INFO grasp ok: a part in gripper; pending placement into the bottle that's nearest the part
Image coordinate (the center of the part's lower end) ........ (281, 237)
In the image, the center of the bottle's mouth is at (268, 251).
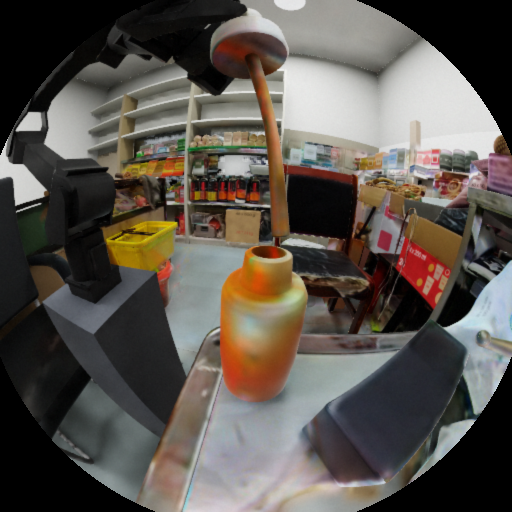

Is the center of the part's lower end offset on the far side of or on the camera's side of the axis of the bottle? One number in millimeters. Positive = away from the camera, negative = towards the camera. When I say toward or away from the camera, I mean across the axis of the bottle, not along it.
-7.2

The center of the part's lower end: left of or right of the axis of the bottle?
Right

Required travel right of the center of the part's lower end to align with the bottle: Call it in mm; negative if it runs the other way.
-4.3

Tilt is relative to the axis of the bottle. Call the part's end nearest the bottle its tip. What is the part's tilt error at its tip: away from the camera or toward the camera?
The tip is off by 11° toward the camera.

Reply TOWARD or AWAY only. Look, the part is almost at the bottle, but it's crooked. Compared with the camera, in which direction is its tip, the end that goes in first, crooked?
TOWARD

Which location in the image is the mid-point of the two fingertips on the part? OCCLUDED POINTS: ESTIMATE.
(251, 29)

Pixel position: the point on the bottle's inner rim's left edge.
(252, 250)

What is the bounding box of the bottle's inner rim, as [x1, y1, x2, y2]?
[252, 246, 285, 258]

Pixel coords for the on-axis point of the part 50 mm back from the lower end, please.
(265, 116)

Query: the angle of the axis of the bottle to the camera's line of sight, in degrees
68°

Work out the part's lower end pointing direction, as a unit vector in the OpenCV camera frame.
[0.12, 0.97, 0.19]

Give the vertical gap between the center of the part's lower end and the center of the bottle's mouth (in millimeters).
9.2 mm

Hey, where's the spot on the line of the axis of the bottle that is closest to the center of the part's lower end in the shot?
(270, 231)

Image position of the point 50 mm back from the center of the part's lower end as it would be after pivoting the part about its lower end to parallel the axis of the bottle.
(291, 106)
